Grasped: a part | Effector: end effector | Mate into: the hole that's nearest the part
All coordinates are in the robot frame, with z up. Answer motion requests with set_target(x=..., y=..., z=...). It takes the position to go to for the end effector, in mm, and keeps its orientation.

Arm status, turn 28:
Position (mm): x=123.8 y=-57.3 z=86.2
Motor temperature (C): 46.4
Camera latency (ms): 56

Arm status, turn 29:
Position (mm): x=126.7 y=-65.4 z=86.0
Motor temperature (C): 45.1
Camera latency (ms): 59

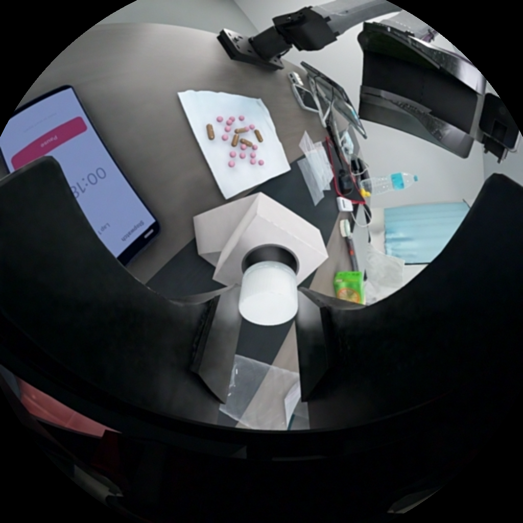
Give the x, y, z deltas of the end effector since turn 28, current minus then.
x=2.9 y=-8.1 z=-0.2
